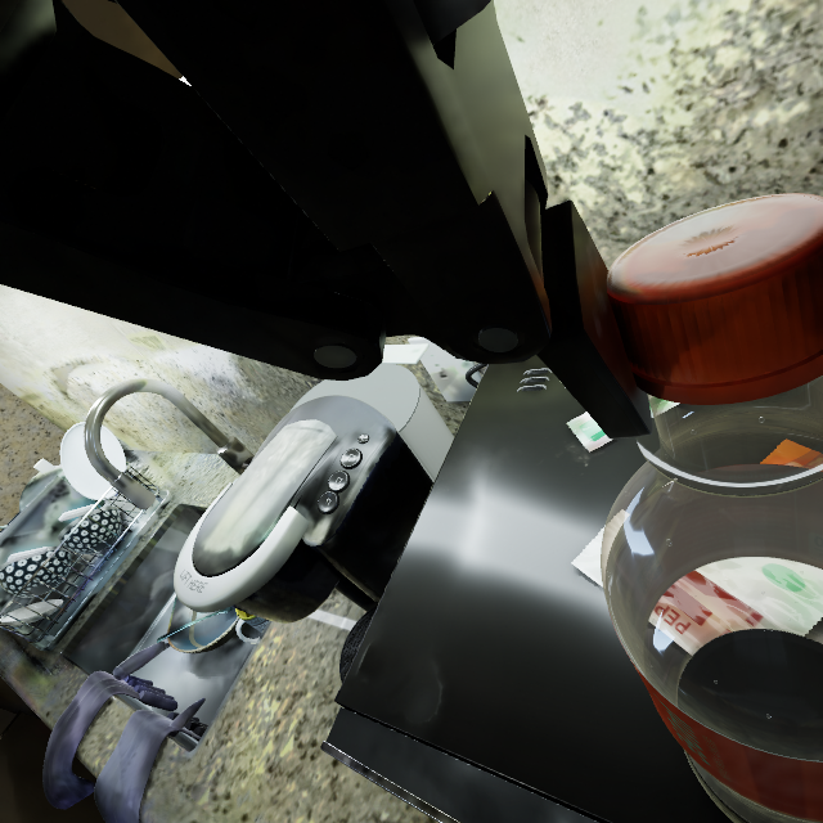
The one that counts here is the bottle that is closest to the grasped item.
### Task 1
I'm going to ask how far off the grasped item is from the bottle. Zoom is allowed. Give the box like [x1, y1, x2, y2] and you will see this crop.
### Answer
[423, 200, 823, 600]
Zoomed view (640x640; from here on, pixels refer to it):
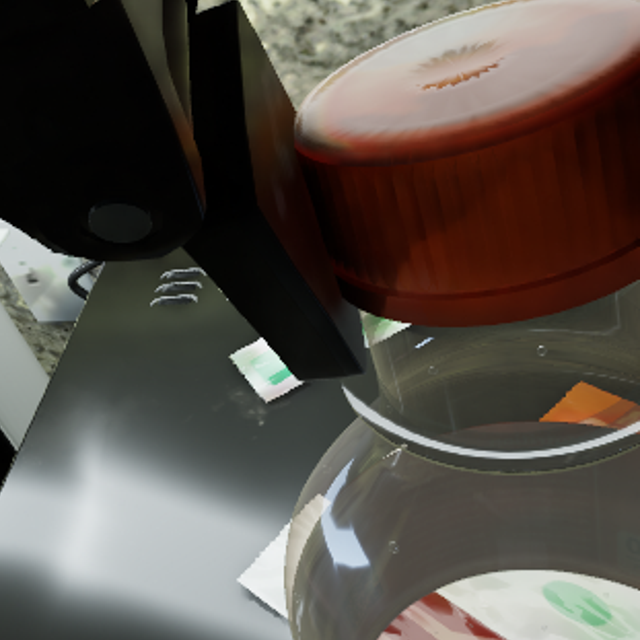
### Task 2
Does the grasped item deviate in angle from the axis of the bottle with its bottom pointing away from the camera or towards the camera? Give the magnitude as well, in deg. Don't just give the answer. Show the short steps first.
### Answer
If it were straight, the grasped item would be seen about 50° from end-on
It's seen about 58° from end-on
Its back end leans 58 - 50 = 8° away from the camera, so its bottom points towards the camera
So: Towards, 8°
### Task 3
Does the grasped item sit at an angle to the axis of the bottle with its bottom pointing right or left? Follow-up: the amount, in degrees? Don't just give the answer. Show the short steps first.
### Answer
Bottom at (492, 229)
10 mm back along its center line: (472, 137)
If it were straight, that would be at (479, 144)
The difference has a component of 5.5 px left
At about 13.42 px/mm, that's 5.5 / 13.42 = 0.4 mm
Its back end leans asin(0.4 / 10) = 2° that way, so its bottom points right
So: Right, 2°
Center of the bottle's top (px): (502, 337)
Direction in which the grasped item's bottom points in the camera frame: [0.45, 0.77, 0.44]
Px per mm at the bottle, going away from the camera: 6.9
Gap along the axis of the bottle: 14.8 mm
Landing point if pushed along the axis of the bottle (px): (508, 335)
